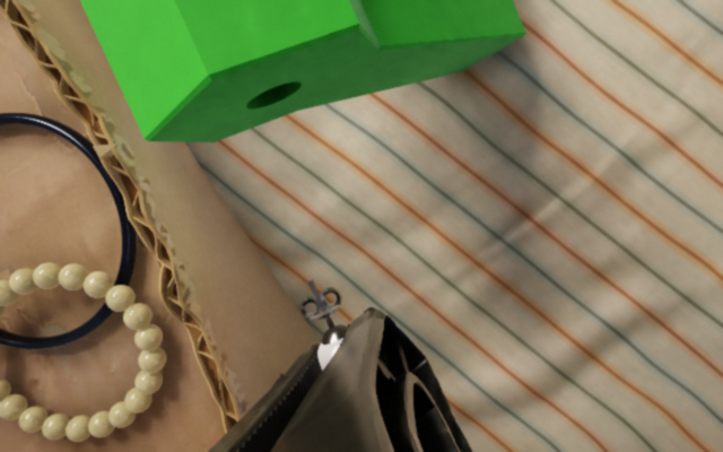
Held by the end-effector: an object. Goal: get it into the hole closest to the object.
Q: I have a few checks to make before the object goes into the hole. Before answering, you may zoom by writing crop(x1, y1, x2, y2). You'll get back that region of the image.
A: crop(0, 20, 410, 430)
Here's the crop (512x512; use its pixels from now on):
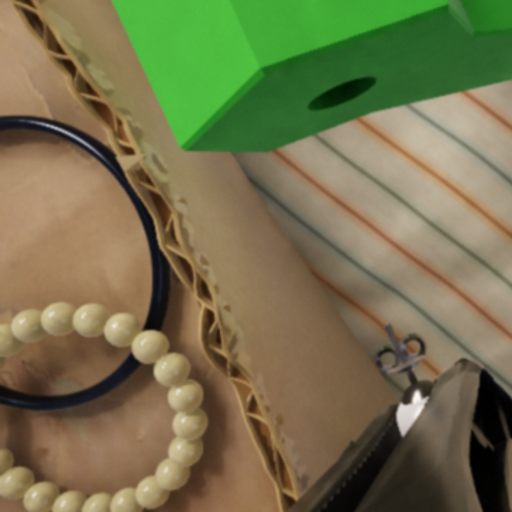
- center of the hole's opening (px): [342, 94]
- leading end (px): [386, 323]
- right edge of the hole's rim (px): [376, 79]
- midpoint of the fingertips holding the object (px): [453, 422]
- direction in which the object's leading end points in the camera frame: [-0.41, -0.90, -0.13]
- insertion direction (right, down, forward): [-0.40, -0.91, -0.06]
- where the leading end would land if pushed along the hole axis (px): [288, 106]
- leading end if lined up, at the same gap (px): [433, 297]
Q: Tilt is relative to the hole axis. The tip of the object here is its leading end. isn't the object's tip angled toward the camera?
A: yes
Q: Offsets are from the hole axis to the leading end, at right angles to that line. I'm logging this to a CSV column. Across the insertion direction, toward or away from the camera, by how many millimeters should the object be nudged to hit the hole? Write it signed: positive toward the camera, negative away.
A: -4.6
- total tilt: 4.2 degrees
